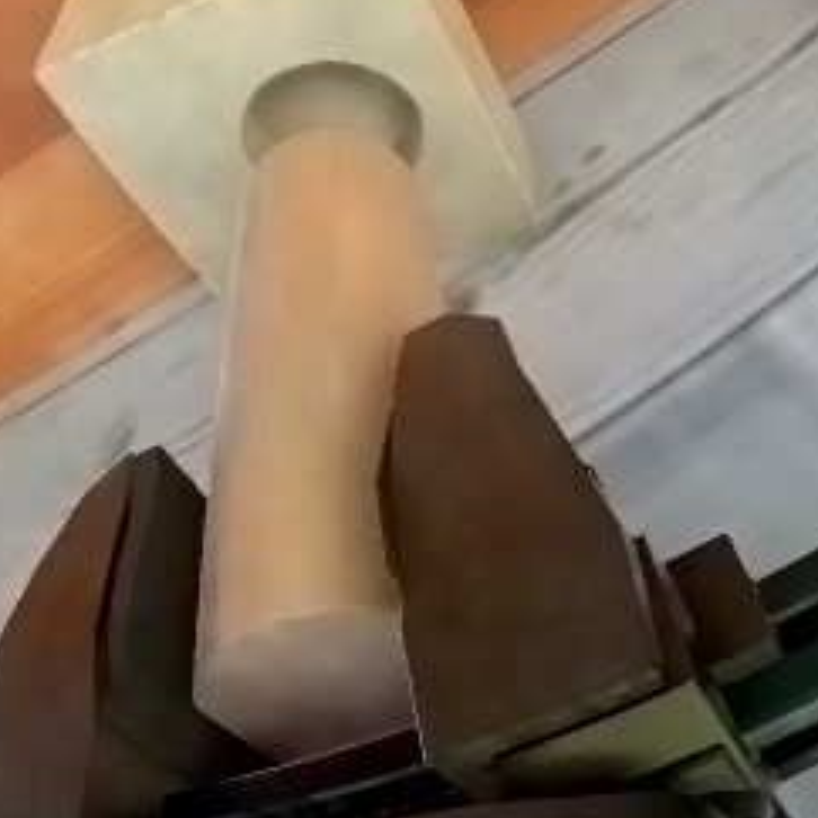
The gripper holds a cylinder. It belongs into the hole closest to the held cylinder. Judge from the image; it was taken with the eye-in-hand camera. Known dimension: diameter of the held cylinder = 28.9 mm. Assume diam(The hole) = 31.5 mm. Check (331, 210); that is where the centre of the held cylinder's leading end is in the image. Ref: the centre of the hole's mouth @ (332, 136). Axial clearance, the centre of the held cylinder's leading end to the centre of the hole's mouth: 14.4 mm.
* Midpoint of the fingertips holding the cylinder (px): (336, 473)
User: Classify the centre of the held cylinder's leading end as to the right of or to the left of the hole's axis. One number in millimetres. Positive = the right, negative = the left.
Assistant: 0.3
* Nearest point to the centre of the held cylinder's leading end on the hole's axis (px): (330, 195)
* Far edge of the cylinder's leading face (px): (330, 286)
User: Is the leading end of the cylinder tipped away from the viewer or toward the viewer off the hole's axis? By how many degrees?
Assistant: 16° away
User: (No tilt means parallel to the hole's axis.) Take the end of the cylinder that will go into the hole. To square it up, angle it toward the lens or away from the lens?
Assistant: Toward the lens
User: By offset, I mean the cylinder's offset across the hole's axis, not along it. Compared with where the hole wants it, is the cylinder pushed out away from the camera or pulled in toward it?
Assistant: Pushed out
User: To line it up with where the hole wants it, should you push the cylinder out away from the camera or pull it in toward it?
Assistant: Pull in
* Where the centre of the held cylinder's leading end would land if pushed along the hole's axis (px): (333, 151)
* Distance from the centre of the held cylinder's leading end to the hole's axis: 3.4 mm
